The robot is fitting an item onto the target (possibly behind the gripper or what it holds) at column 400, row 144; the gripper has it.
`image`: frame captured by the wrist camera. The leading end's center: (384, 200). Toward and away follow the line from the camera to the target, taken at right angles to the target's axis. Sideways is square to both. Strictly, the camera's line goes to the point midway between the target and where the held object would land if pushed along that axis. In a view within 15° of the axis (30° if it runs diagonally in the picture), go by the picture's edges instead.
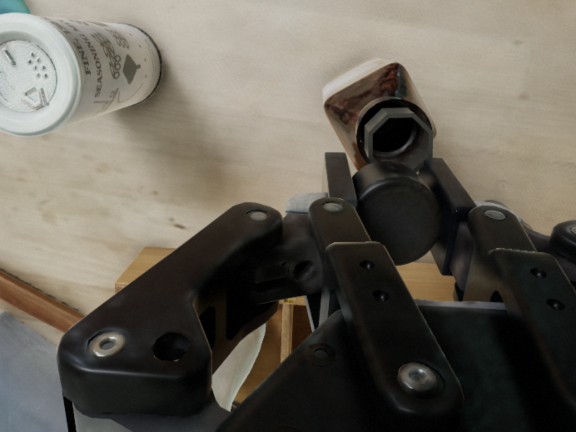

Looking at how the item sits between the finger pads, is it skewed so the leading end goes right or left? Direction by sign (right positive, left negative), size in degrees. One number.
0.1

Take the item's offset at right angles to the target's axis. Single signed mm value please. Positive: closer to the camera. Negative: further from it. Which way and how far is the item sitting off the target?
-11.7

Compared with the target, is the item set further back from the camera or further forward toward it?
Further back

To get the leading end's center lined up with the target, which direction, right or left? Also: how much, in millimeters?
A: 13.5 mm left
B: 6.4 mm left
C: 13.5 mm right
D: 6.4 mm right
C

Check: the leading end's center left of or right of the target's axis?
Left

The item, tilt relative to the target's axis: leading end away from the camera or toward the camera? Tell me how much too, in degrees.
4.5° toward

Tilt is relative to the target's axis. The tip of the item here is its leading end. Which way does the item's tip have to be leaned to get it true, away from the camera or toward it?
Away

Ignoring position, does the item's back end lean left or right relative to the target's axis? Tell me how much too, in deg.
0.6° right

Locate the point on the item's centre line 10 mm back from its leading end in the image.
(390, 212)

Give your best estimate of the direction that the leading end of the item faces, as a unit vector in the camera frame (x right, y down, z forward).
[0.01, -0.25, 0.97]

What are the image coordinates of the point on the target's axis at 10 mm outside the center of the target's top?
(406, 151)

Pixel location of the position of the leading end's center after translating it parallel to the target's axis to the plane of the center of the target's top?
(382, 195)

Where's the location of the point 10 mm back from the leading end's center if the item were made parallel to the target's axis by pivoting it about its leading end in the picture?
(389, 210)
